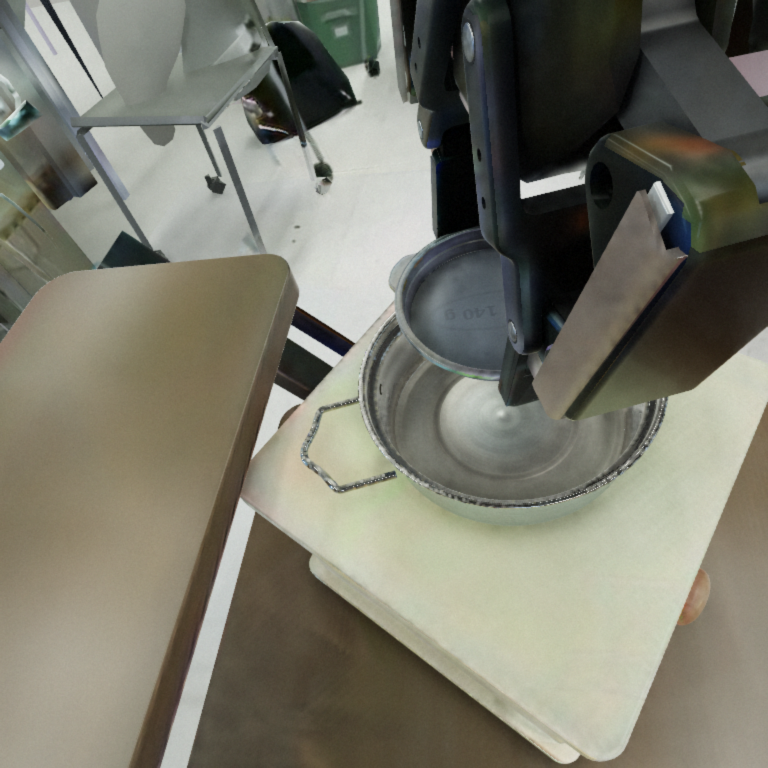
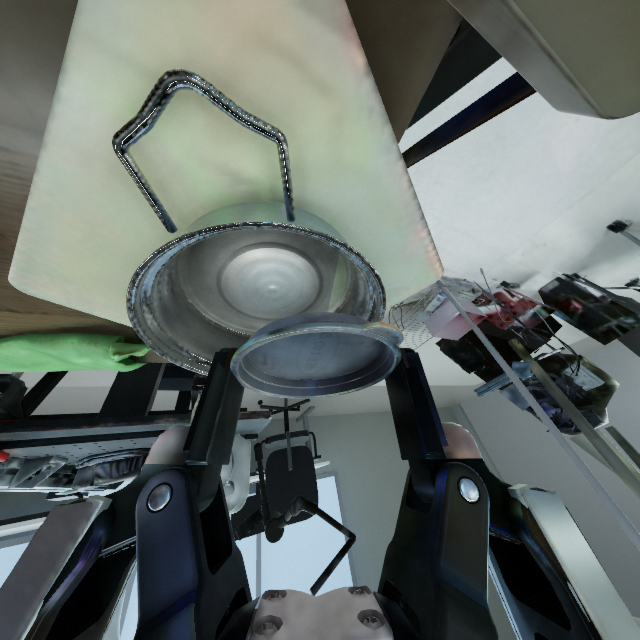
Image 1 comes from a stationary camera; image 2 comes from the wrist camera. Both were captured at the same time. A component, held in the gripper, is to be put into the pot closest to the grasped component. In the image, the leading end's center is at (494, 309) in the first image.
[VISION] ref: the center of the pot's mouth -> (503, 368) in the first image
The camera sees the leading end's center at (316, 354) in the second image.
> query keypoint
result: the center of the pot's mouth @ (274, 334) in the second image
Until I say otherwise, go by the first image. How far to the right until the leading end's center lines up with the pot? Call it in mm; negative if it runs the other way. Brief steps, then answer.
Leading end at (494, 309), pot at (503, 368)
Gap along the axis ≈ 10.5 mm
Pushed straight in, it lands at (495, 330)
Its miss has a component of 7.1 px to the left
Scale that way ≈ 2.96 px/mm
Offset = 7.1 / 2.96 = 2.4 mm
Final answer: 2.4
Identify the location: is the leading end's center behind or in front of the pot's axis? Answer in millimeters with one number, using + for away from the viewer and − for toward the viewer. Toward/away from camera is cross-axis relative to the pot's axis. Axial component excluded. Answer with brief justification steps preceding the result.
The first image: leading end at (494, 309), pot at (503, 368)
The second image: leading end at (316, 354), pot at (274, 334)
Let g be the gap along the axis, d the offset away from the first image's camera, and s the offset to the right in the first image
s ≈ -2.4 mm
In the first image it looks 20.0 mm out along the axis: 0.62 g + 0.78 d + 0.01 s = 20.0
In the second image it looks 17.3 mm across the axis (right is positive): 0.98 d - 0.22 s = 17.3
Solving: g = 10.8 mm, d = 17.1 mm
Final answer: 17.1
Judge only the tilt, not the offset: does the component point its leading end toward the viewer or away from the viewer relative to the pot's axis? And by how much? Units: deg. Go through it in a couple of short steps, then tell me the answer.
If it were straight, the component would be seen about 45° from end-on
It's seen about 41° from end-on
Its back end leans 45 - 41 = 4° toward the viewer, so its leading end points away from the viewer
Final answer: away, 4 deg
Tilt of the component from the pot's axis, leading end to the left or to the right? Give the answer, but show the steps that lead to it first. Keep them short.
Leading end at (494, 309)
10 mm back along its center line: (495, 289)
If it were straight, that would be at (493, 288)
The difference has a component of 1.7 px to the right
At about 3.15 px/mm, that's 1.7 / 3.15 = 0.5 mm
Its back end leans asin(0.5 / 10) = 3° that way, so its leading end points to the left
Final answer: left
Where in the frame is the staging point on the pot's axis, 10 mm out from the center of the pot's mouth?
(503, 349)
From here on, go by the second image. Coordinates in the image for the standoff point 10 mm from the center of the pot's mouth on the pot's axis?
(275, 354)
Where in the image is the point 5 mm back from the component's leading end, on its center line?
(317, 364)
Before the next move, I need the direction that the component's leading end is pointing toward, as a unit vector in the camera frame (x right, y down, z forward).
[-0.08, -0.80, 0.60]
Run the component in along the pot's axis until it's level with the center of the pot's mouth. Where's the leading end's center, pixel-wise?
(312, 334)
